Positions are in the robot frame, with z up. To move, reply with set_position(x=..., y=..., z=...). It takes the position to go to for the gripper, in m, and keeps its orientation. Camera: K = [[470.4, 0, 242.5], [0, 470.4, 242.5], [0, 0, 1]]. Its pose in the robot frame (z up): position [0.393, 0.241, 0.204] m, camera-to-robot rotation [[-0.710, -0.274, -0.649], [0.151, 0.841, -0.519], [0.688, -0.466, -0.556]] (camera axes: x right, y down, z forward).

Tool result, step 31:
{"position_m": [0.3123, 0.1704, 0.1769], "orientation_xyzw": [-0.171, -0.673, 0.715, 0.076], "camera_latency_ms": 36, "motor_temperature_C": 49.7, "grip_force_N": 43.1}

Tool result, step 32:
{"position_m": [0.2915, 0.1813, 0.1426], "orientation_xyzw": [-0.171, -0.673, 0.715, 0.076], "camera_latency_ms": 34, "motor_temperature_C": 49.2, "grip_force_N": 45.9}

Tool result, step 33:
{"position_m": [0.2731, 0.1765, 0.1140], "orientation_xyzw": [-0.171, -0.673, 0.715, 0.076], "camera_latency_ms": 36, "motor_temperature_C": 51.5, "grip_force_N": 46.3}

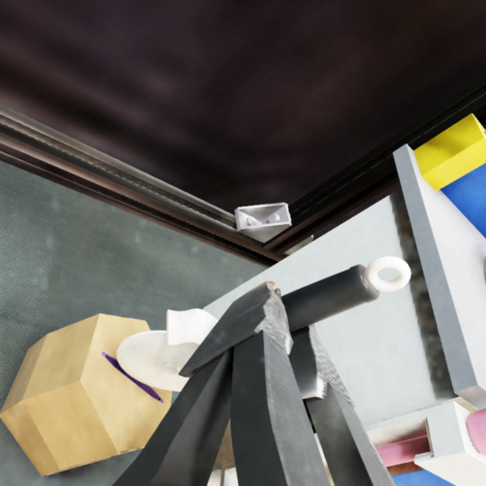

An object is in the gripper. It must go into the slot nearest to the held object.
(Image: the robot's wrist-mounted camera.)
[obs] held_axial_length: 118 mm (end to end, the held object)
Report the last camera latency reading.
36 ms
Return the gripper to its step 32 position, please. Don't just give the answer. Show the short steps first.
Now at [0.2731, 0.1765, 0.1140]
Move by [0.0184, 0.0048, 0.0286]
x: 0.2731 + 0.0184 = 0.2915
y: 0.1765 + 0.0048 = 0.1813
z: 0.1140 + 0.0286 = 0.1426
Answer: set_position(x=0.2915, y=0.1813, z=0.1426)
